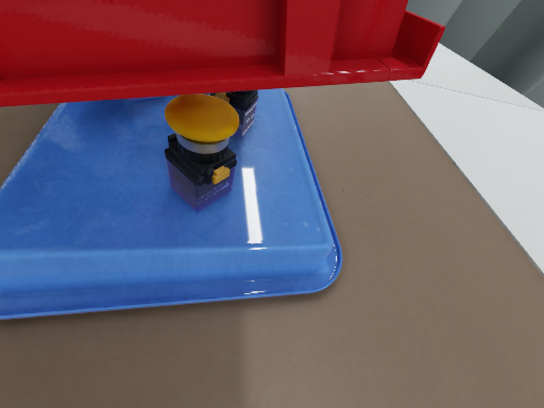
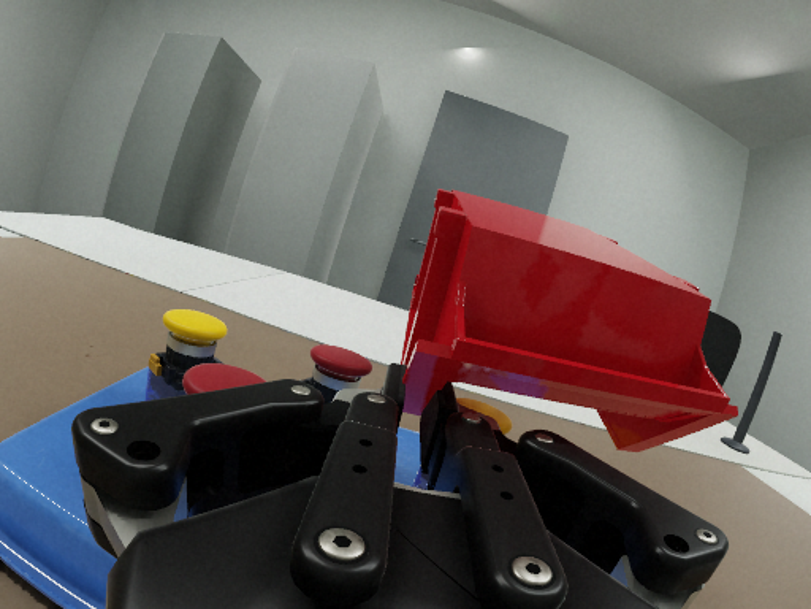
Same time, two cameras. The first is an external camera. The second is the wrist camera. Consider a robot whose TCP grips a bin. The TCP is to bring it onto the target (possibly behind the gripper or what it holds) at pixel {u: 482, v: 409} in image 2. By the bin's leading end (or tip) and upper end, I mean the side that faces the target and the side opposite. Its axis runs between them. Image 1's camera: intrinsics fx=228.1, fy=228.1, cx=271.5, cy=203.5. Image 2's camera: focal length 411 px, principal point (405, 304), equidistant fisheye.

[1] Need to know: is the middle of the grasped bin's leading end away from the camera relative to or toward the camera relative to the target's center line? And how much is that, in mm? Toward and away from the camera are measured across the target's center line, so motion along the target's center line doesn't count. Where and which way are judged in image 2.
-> Toward, 3 mm
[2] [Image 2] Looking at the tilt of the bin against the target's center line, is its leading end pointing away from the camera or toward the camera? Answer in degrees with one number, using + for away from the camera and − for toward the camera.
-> 14
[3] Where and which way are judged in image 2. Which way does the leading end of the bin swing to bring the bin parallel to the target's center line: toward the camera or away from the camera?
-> Toward
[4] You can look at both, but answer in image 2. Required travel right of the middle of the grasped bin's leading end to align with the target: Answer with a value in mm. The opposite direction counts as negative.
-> -1
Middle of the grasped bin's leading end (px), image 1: (195, 37)
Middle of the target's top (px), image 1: (203, 109)
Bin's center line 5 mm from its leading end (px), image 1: (192, 22)
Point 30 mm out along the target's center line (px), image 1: (203, 48)
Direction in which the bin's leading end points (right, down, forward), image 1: [0.00, 0.64, 0.77]
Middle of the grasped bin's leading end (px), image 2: (503, 356)
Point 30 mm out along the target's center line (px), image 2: (500, 361)
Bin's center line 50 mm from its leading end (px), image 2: (533, 271)
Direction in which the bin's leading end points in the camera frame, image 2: [-0.22, 0.91, 0.35]
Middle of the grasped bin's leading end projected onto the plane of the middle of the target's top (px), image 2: (482, 411)
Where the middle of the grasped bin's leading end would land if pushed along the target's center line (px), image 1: (197, 108)
